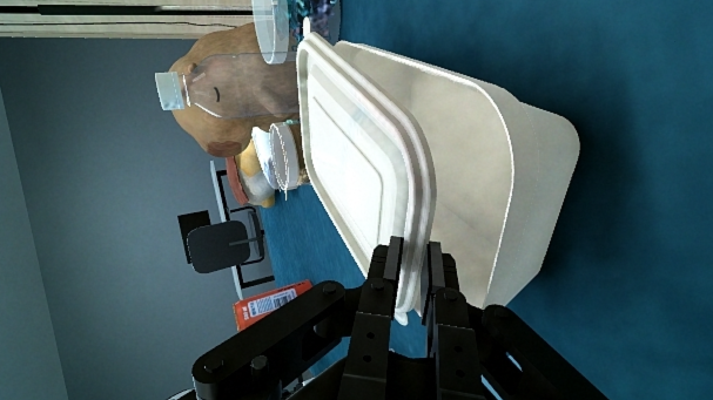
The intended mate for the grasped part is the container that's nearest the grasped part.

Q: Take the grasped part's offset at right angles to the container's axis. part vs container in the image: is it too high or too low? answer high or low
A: high

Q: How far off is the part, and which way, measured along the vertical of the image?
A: 12.0 mm toward the top

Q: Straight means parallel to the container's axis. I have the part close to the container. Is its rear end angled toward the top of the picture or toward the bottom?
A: Bottom

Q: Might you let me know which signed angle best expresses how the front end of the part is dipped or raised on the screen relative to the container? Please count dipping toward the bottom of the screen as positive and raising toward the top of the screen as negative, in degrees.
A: -2.6°

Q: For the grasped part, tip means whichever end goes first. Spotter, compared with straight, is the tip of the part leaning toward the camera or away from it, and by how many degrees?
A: Toward the camera, 1.9°

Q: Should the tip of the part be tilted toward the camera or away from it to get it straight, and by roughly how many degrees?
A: Away from the camera, 1.9°

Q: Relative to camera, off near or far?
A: Far

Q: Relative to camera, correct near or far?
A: Near

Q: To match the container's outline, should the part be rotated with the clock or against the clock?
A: against
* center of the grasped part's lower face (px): (351,161)
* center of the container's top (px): (385,175)
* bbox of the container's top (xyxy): [328, 40, 513, 344]
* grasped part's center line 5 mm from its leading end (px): (344,162)
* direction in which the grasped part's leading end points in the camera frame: [0.91, -0.24, 0.34]
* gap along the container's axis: 5.8 mm
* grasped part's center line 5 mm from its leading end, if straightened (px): (344,162)
